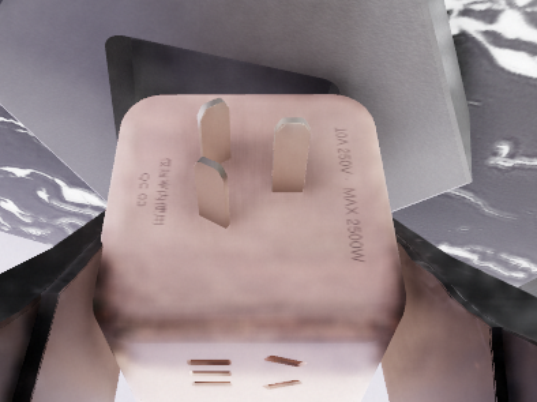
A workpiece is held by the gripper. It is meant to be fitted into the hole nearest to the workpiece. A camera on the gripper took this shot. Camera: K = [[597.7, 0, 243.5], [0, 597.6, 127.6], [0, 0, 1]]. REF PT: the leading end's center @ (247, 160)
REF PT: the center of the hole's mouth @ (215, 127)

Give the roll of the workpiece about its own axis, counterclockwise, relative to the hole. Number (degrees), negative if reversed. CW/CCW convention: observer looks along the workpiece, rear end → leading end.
+7
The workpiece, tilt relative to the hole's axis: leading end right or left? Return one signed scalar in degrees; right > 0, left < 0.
-10
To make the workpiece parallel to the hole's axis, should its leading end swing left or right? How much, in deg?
Right, 10 degrees
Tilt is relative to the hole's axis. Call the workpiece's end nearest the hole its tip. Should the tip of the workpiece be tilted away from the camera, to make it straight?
No
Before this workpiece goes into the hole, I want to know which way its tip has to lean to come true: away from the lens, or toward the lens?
Toward the lens
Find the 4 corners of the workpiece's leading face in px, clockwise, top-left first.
(142, 90), (353, 89), (328, 215), (166, 215)
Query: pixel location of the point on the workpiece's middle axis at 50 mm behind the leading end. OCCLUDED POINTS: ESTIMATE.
(248, 348)
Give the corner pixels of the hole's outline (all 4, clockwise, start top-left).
(102, 31), (344, 83), (299, 200), (119, 161)
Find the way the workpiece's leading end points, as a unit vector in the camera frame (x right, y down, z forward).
[0.00, -0.76, 0.64]
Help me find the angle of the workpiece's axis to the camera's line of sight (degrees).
53 degrees
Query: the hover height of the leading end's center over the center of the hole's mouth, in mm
9 mm
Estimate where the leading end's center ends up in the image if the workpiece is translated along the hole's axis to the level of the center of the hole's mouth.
(253, 135)
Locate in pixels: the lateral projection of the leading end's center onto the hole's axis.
(208, 153)
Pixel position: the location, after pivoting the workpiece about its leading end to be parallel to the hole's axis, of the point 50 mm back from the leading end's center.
(205, 350)
